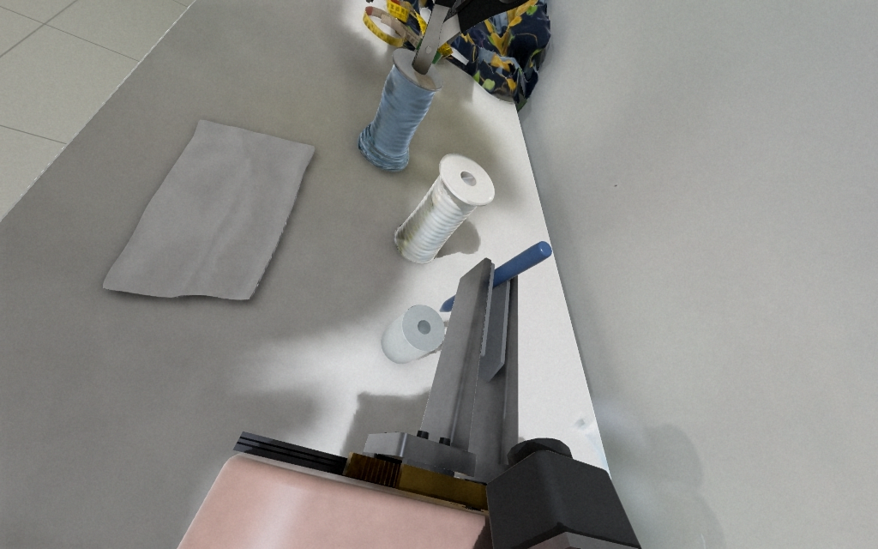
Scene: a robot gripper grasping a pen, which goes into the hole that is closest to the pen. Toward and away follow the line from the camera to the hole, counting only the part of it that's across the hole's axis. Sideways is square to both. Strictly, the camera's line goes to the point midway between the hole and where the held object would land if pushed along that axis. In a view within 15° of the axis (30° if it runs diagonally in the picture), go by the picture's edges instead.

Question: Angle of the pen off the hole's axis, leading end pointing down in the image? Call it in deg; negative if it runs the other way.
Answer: -2

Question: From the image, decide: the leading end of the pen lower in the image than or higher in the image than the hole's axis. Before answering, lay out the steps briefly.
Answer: Leading end at (439, 311), hole at (424, 327)
Gap along the axis ≈ 28.7 mm
Pushed straight in, it lands at (422, 323)
Its miss has a component of 4.1 px up in the image
Scale that way ≈ 1.3 px/mm
Offset = 4.1 / 1.3 = 3.2 mm
So: Higher

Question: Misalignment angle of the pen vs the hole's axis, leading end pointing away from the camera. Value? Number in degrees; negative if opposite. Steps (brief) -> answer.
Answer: Leading end at (439, 311)
50 mm back along its center line: (480, 287)
If it were straight, that would be at (482, 281)
The difference has a component of 4.8 px closer to the camera
At about 1.26 px/mm, that's 4.8 / 1.26 = 3.8 mm
Its back end leans asin(3.8 / 50) = 4° that way, so its leading end points farther from the camera
So: 4

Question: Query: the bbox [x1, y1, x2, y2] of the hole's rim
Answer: [417, 320, 430, 334]

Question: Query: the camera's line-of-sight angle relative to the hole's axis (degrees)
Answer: 31

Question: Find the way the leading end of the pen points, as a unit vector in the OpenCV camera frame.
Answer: [-0.45, 0.37, 0.82]

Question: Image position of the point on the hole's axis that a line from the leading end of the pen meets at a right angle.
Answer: (442, 315)

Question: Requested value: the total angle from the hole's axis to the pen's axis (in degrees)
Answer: 5
